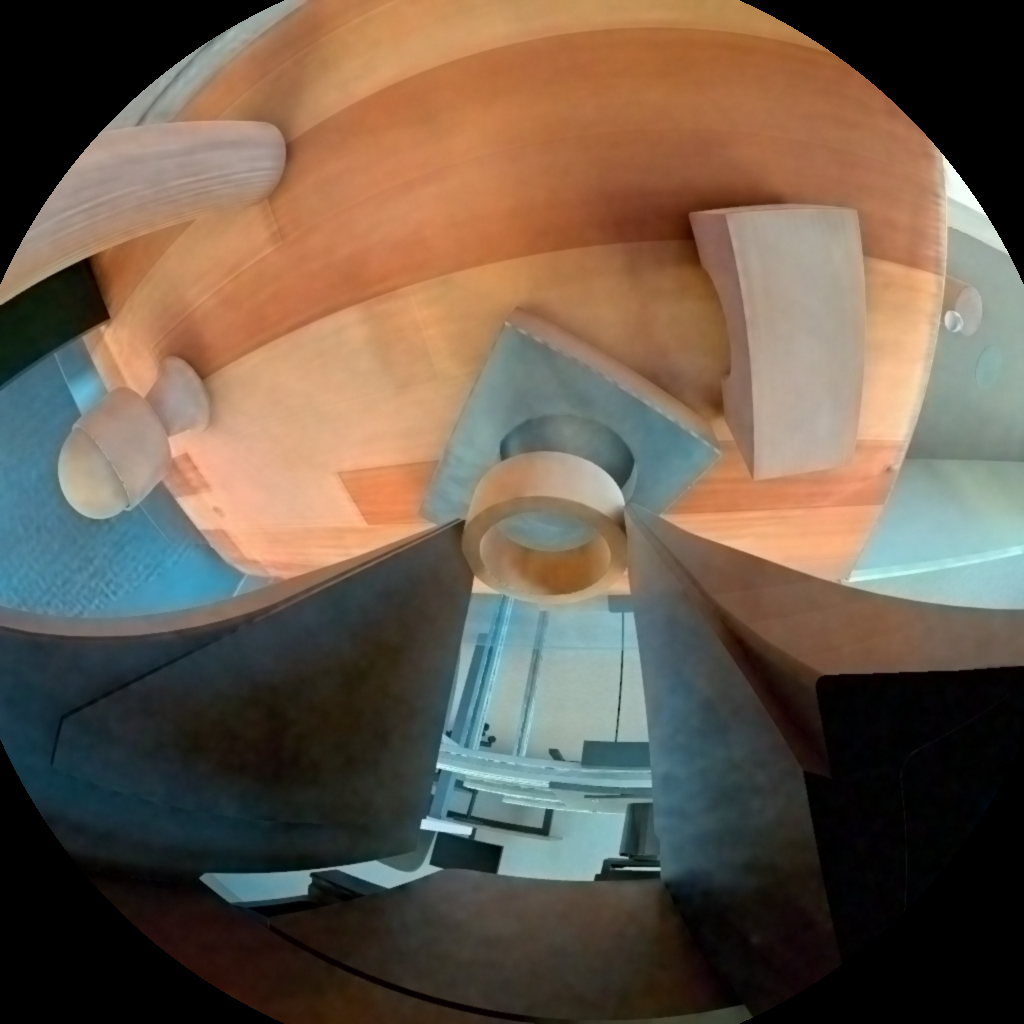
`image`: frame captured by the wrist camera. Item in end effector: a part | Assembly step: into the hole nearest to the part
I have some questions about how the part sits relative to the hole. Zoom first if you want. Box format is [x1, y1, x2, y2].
[380, 370, 700, 690]
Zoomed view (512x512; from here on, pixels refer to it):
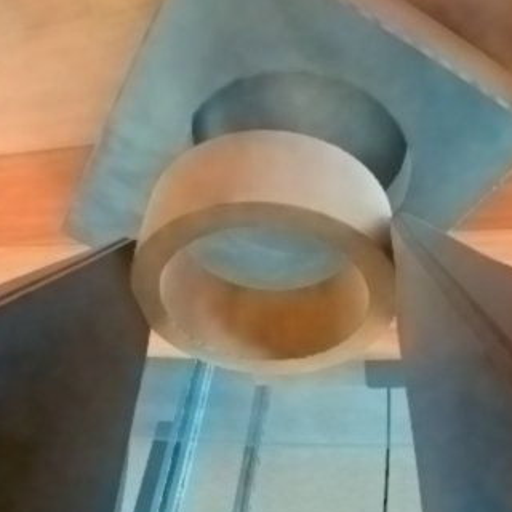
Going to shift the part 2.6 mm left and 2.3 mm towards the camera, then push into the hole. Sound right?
Not yet. That move goes the wrong way. Swing the part's tail end 3.7° left, pivoting on its leading end. Move the part 2.6 mm right and 2.3 mm towards the camera. Then push it straight in.
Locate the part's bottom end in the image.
[269, 229]
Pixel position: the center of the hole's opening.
[294, 171]
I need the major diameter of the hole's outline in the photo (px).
231
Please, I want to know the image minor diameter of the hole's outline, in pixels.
182
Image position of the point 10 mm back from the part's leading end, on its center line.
[265, 276]
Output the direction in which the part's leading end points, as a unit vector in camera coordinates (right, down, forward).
[0.13, -0.70, 0.70]
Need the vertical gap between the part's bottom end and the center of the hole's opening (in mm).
13.2
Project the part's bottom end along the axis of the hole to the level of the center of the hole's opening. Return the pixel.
[278, 179]
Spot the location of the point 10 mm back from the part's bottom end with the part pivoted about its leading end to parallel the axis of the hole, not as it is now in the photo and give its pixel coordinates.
[261, 274]
